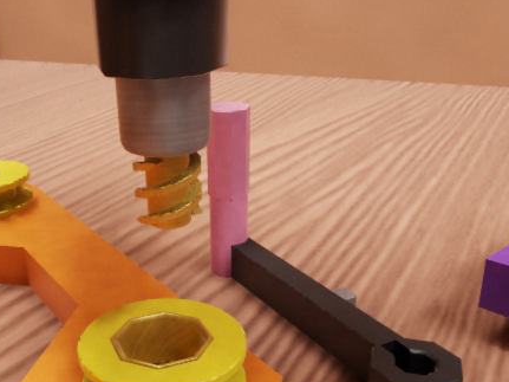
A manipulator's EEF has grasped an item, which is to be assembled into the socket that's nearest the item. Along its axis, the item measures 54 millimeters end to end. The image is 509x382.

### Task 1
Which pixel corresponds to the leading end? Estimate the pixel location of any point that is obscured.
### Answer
(170, 221)

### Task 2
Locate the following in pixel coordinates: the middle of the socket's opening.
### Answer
(161, 337)

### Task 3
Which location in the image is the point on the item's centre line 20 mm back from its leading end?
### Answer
(164, 113)

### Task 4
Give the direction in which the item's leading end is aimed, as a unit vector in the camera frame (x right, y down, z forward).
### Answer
[0.05, 0.88, 0.47]

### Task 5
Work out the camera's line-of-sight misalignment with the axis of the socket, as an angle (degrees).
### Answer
57

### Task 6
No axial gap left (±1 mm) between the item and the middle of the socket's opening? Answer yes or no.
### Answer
no

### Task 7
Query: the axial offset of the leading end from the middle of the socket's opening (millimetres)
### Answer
24.4

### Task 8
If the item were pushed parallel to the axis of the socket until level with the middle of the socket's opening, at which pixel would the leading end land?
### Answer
(175, 332)

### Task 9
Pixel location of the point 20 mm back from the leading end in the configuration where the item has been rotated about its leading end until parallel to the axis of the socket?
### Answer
(164, 113)

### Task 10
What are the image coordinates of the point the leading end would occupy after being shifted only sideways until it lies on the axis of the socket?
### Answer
(154, 225)

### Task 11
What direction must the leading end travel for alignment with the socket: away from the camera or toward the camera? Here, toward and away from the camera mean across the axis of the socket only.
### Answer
toward

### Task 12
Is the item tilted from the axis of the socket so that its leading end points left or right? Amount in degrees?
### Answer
0°

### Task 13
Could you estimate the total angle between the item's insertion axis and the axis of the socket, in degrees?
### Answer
1
